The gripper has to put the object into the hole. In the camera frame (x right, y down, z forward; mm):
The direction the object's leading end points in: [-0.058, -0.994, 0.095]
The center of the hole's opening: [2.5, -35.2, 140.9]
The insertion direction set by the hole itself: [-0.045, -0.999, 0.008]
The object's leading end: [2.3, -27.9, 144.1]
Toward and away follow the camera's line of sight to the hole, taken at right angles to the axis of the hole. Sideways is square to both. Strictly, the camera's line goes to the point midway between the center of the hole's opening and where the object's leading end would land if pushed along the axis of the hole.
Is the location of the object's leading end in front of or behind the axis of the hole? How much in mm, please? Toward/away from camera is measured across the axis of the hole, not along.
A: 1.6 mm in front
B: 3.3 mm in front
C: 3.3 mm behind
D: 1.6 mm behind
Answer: C

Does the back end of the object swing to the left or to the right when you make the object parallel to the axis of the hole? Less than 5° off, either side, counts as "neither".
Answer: neither

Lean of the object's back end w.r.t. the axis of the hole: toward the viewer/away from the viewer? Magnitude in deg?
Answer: Toward, 5°

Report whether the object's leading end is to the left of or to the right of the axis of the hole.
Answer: Left
